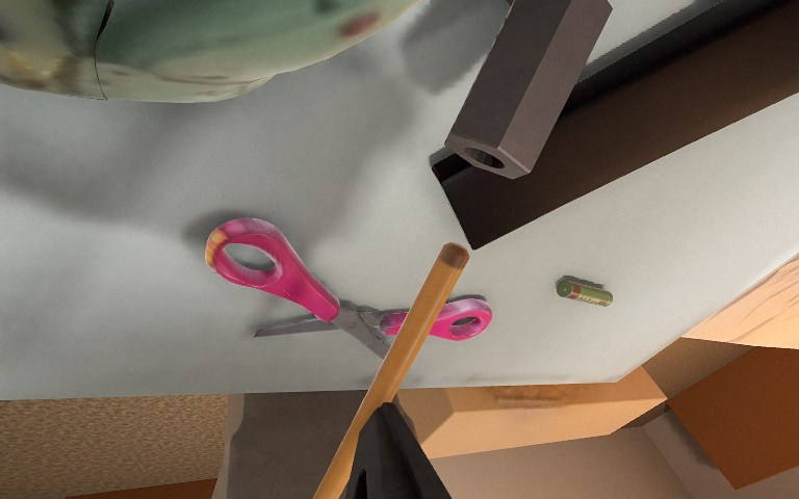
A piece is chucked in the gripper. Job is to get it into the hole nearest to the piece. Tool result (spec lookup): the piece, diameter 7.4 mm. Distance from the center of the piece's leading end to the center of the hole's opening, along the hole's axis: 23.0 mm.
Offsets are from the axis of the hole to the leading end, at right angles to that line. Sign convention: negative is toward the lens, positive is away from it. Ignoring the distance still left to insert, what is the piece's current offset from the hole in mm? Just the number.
-2.0
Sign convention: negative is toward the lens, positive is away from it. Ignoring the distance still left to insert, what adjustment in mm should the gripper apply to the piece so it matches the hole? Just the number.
2.0
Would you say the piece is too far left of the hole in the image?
No
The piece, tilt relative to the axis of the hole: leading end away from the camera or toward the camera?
Toward
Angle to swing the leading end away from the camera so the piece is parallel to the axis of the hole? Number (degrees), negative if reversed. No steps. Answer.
15
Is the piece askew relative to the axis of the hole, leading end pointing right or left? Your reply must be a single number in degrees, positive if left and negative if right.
-1
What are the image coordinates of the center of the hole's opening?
x=484, y=158
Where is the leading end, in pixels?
x=458, y=246
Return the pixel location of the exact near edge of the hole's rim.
x=486, y=152
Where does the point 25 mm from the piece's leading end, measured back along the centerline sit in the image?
x=417, y=324
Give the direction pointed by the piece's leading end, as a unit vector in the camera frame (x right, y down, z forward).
[0.40, -0.86, -0.31]
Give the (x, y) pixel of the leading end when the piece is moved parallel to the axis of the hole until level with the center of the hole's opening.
x=500, y=163
